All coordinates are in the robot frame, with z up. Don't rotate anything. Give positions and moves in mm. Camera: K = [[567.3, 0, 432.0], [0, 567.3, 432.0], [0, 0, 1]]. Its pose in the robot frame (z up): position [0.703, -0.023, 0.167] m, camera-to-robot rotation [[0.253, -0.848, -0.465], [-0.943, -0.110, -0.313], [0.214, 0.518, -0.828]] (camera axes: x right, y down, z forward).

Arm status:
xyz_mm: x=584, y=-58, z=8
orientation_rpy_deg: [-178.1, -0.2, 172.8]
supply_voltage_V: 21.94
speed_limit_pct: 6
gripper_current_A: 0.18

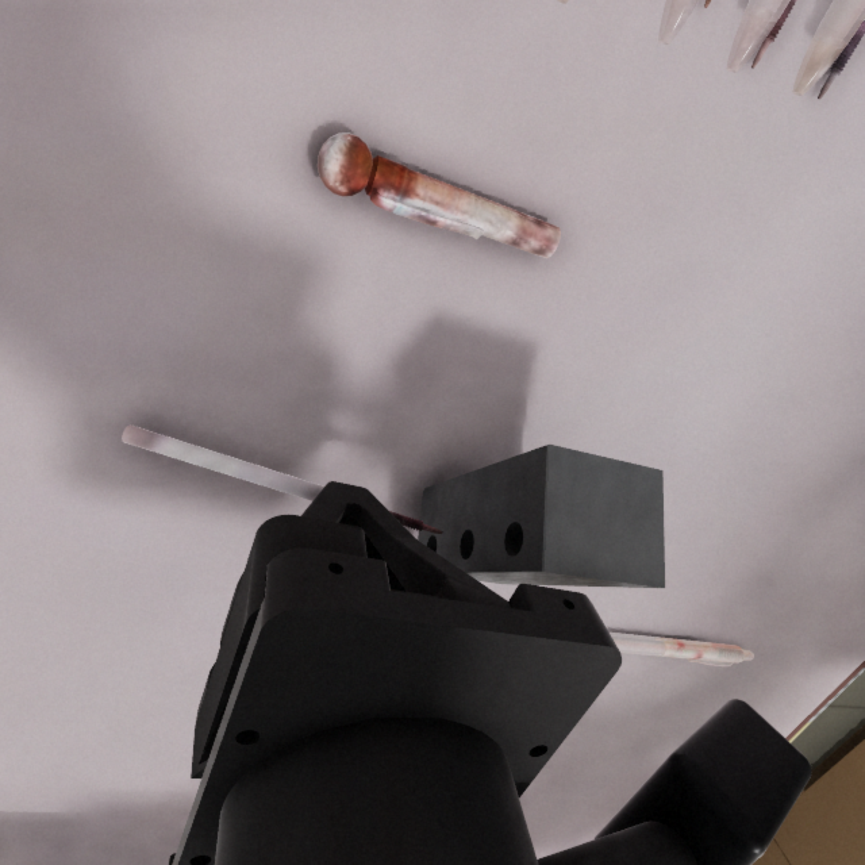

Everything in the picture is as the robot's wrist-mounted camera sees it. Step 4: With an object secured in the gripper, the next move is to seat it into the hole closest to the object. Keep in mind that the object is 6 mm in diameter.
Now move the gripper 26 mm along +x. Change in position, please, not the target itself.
x=26, y=0, z=0
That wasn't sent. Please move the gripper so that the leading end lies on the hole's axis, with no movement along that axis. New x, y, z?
x=585, y=-58, z=14
